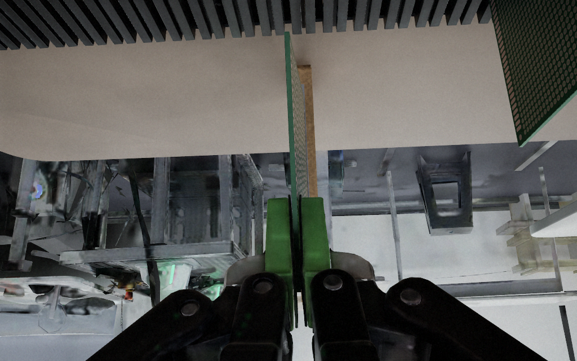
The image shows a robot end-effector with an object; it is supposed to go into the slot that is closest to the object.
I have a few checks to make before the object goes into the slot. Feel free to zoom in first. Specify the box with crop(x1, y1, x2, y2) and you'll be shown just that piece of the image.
crop(150, 30, 420, 300)
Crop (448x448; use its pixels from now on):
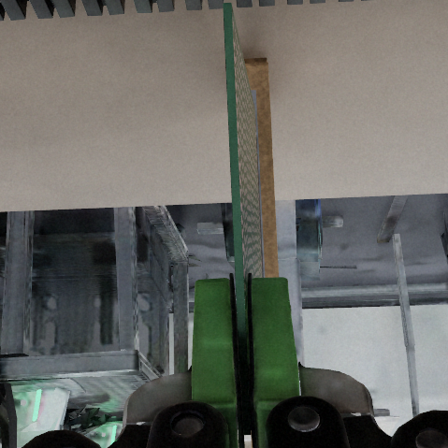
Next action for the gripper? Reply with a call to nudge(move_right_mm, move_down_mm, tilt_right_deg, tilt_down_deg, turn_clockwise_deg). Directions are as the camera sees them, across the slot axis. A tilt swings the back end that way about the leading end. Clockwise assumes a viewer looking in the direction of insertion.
nudge(-0.8, 3.8, 1, -3, 0)
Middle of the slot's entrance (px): (255, 238)
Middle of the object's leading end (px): (257, 226)
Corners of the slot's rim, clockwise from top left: (243, 119), (255, 118), (267, 358), (255, 358)
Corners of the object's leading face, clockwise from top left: (250, 108), (254, 107), (265, 344), (260, 344)
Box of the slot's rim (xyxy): [243, 118, 267, 358]
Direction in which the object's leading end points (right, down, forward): [0.07, -0.02, 1.00]
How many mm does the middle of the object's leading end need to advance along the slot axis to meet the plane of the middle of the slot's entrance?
Unclear when looking along the axis: probably 0 to 21 mm. A look from the side would settle it.
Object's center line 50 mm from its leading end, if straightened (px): (255, 216)
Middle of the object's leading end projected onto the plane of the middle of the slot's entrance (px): (257, 227)
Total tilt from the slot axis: 3°
